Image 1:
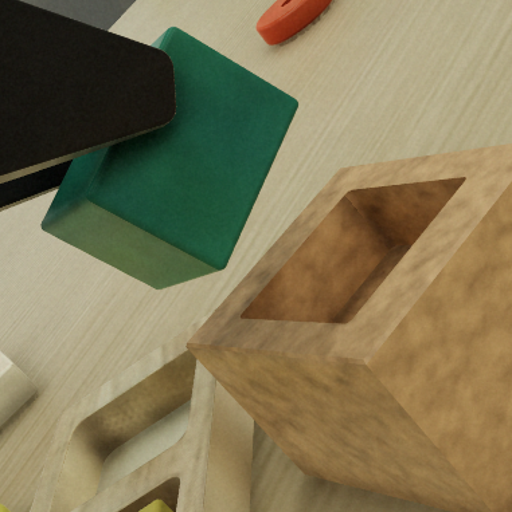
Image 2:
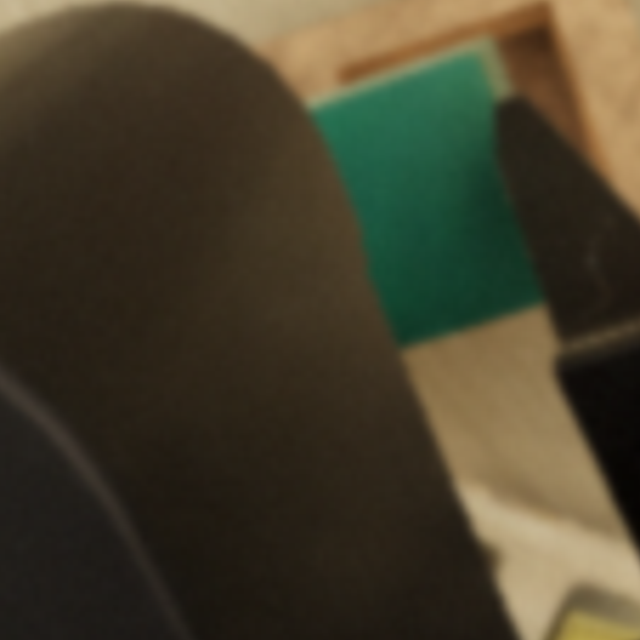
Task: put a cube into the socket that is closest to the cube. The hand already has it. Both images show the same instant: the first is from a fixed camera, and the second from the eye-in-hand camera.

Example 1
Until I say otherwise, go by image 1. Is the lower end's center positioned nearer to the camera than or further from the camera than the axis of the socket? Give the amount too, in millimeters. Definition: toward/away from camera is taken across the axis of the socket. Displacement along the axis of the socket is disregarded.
6.2 mm further

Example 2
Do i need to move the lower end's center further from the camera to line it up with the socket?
No

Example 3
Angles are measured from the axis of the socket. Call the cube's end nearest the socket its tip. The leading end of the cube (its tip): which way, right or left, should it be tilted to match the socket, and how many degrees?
Left, 20°

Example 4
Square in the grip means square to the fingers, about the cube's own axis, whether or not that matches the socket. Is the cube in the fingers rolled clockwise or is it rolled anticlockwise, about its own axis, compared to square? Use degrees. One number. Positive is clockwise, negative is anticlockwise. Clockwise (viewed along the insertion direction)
0

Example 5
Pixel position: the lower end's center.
(228, 201)

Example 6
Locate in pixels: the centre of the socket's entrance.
(348, 250)

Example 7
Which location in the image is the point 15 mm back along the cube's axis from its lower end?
(152, 159)

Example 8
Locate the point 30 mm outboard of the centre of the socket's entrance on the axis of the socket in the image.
(241, 119)

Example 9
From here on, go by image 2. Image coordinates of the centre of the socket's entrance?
(475, 136)

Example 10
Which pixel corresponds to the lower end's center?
(417, 182)

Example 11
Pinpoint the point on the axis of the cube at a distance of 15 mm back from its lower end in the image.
(401, 204)

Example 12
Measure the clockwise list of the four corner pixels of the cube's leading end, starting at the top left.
(267, 113), (492, 32), (569, 251), (346, 323)

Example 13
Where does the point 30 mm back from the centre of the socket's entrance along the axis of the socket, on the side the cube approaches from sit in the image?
(467, 95)

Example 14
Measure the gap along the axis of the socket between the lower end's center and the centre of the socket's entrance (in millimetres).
18.8

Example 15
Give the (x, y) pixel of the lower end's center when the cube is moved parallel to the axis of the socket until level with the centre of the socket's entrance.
(427, 200)

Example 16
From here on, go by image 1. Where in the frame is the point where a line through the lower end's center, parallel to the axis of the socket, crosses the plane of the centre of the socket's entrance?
(294, 278)
